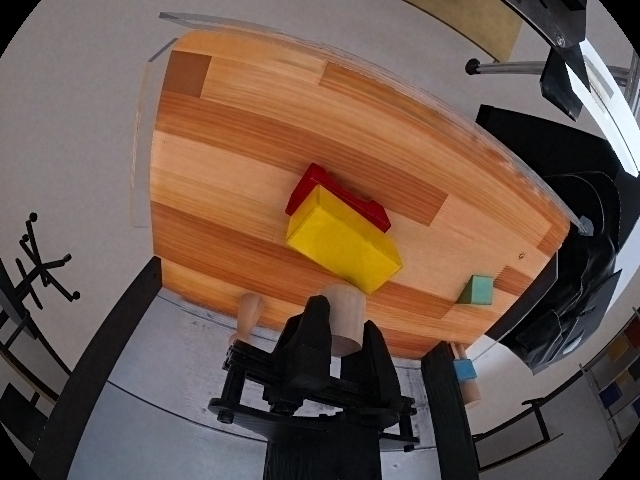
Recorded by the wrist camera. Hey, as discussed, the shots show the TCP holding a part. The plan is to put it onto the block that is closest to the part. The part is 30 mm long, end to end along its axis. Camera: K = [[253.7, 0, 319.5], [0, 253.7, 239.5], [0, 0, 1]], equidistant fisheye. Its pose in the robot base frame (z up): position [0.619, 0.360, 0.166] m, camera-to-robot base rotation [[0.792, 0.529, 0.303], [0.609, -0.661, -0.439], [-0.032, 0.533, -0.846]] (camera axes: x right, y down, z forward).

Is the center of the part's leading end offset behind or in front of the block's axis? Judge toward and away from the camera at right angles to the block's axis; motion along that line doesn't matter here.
behind

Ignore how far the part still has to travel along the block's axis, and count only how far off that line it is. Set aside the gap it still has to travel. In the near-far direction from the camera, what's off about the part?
It's too far from the camera.

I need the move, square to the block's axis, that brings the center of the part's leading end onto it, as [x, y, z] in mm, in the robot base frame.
[-15.0, 22.8, 0.0]

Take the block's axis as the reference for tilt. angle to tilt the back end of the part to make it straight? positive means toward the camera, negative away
+10°

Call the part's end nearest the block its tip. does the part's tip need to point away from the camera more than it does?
yes

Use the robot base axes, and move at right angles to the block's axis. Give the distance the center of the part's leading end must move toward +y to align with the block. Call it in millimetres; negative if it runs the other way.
22.8

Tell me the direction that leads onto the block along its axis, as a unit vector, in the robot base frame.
[0.00, 0.00, -1.00]

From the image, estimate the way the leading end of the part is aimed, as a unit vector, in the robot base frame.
[-0.01, 0.23, -0.97]

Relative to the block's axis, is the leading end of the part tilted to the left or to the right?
right

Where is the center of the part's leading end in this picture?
(340, 299)

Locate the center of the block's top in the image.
(347, 256)

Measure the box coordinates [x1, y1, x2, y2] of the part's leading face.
[316, 283, 365, 311]

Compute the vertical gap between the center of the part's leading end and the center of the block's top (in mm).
4.3

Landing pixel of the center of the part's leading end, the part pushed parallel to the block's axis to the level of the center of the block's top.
(340, 293)
